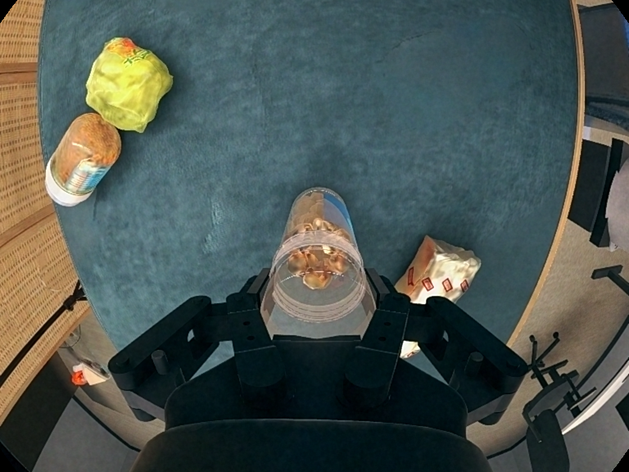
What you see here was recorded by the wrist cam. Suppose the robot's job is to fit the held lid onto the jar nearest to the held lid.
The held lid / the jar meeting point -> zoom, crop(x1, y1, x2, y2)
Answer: crop(210, 180, 410, 380)
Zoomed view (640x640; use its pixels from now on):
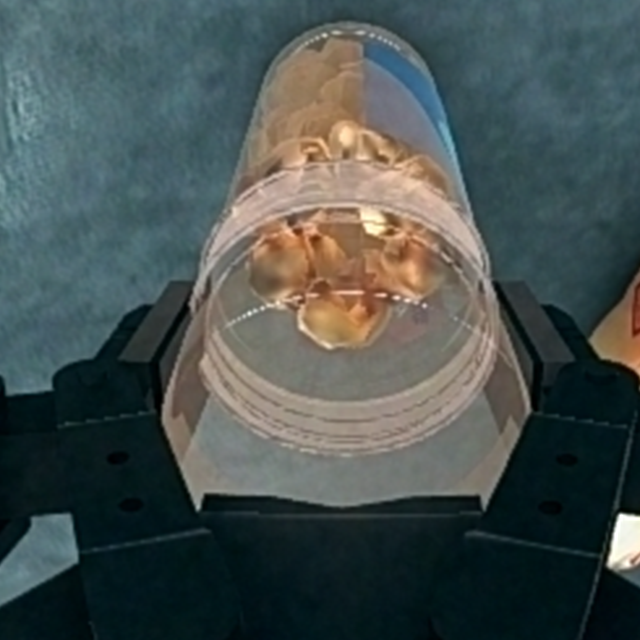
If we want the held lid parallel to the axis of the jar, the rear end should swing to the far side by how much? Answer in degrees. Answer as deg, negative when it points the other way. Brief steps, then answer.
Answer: Leading end at (346, 394)
10 mm back along its center line: (346, 431)
If it were straight, that would be at (345, 436)
The difference has a component of 4.6 px to the near side
At about 4.85 px/mm, that's 4.6 / 4.85 = 0.9 mm
Its rear end leans asin(0.9 / 10) = 5° that way, so its leading end points to the far side
Answer: 5
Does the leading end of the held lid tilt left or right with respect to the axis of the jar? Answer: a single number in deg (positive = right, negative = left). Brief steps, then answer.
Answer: Leading end at (346, 394)
10 mm back along its center line: (346, 431)
If it were straight, that would be at (345, 436)
The difference has a component of 0.7 px right
At about 6.69 px/mm, that's 0.7 / 6.69 = 0.1 mm
Its rear end leans asin(0.1 / 10) = 1° that way, so its leading end points left
Answer: -1
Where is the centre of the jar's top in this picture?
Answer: (343, 342)
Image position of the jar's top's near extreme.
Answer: (346, 199)
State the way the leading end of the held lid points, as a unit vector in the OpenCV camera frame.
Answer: [0.01, -0.34, 0.94]
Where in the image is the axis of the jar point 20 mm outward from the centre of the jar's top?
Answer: (342, 420)
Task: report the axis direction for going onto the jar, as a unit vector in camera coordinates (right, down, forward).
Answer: [0.02, -0.43, 0.90]
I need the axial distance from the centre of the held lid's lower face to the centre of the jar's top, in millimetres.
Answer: 13.3
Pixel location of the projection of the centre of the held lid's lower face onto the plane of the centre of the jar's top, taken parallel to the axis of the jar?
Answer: (347, 344)
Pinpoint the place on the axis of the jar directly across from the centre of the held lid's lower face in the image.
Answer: (342, 392)
